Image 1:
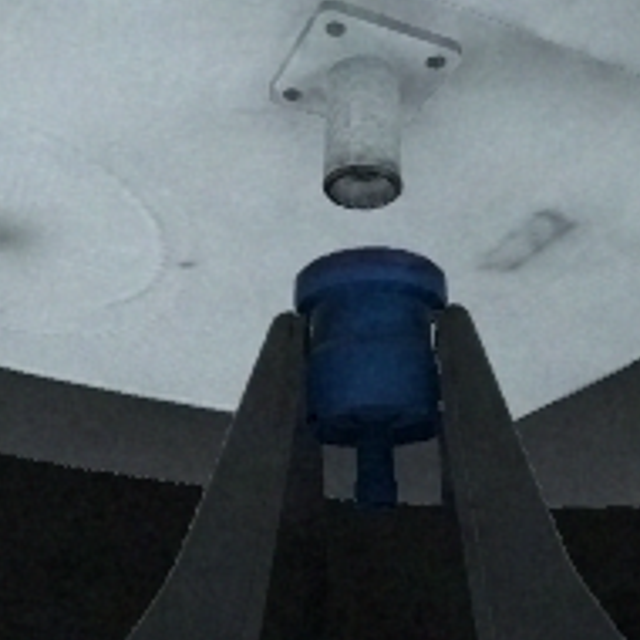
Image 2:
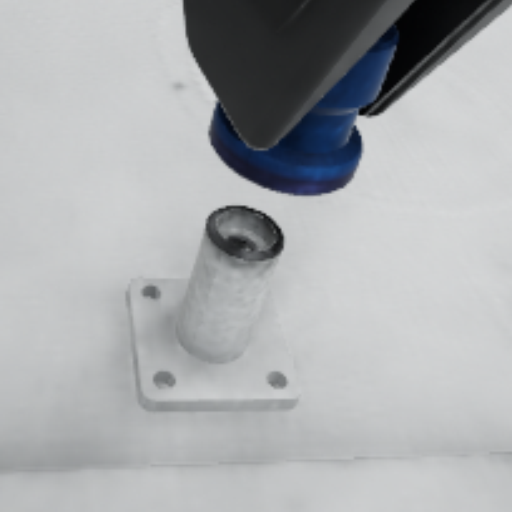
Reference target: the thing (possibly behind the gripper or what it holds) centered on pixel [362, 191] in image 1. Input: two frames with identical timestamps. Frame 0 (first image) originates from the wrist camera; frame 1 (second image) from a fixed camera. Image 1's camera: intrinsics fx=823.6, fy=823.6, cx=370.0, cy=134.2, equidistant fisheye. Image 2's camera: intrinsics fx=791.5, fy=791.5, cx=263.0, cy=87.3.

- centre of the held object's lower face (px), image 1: (370,280)
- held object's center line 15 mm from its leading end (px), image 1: (374,431)
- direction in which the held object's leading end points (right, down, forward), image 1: [-0.02, -0.81, 0.59]
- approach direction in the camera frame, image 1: [-0.01, -0.81, 0.59]
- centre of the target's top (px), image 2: (246,229)
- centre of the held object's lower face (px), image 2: (281,151)
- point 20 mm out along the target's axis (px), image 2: (302,60)
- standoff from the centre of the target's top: 11.1 mm
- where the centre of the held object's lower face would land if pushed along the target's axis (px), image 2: (251,241)
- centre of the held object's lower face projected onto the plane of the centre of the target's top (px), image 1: (369,182)

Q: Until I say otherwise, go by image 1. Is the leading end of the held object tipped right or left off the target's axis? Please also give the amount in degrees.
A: 1° left

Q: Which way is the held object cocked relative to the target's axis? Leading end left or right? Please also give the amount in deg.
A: 1° left

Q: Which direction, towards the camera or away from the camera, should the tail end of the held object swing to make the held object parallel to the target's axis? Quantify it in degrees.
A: 0°

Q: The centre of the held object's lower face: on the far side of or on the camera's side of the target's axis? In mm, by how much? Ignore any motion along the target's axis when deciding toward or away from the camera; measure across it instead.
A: 1.7 mm to the camera's side

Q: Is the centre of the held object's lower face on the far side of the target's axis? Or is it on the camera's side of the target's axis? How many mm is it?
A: 1.7 mm to the camera's side

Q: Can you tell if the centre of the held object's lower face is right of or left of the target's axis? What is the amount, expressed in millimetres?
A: 0.7 mm right

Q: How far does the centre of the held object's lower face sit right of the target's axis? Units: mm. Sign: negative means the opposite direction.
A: 0.7

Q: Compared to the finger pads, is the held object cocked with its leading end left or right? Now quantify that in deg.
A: 0°
